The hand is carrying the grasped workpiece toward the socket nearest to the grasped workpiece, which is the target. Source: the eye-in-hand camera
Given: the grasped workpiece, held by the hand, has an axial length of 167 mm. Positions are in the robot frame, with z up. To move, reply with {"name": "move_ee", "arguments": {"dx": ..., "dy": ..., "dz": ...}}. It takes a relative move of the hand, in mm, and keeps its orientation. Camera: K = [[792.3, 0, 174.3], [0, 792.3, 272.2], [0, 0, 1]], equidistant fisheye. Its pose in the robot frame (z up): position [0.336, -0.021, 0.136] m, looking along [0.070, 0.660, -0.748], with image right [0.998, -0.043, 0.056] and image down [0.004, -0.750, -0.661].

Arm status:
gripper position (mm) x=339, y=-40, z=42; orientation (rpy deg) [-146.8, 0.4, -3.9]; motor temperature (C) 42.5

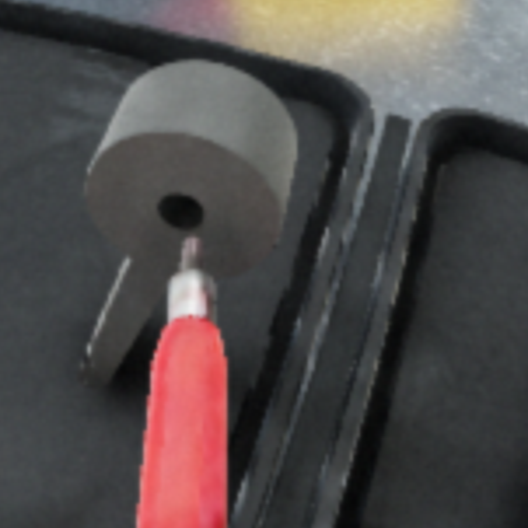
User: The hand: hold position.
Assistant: {"name": "move_ee", "arguments": {"dx": 0, "dy": 0, "dz": 0}}
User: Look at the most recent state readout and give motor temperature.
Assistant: 42.5 C
